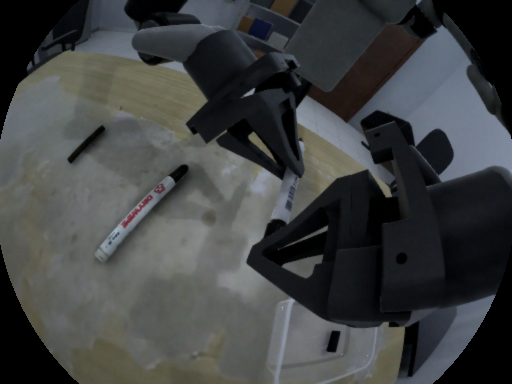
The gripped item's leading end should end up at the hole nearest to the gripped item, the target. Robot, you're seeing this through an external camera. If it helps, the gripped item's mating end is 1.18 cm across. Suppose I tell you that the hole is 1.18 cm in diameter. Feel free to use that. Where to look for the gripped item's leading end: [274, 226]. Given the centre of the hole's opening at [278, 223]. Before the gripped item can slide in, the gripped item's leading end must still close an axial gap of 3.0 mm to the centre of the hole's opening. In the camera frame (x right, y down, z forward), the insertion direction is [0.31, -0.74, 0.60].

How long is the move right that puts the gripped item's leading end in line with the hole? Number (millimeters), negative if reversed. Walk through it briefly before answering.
Leading end at [274, 226], hole at [278, 223]
Gap along the axis ≈ 3.0 mm
Pushed straight in, it lands at [275, 222]
Its miss has a component of 3.3 px left
Scale that way ≈ 1.29 px/mm
Offset = 3.3 / 1.29 = 2.6 mm
Answer: 2.6
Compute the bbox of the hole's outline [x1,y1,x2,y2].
[271, 219, 286, 227]
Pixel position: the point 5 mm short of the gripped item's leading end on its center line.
[273, 231]
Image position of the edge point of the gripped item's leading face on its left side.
[267, 224]
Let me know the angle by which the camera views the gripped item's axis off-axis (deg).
60°
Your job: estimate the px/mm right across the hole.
1.3
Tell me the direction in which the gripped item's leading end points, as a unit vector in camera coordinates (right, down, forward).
[0.27, -0.73, 0.63]
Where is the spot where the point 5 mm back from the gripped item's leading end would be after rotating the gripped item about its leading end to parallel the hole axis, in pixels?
[272, 231]
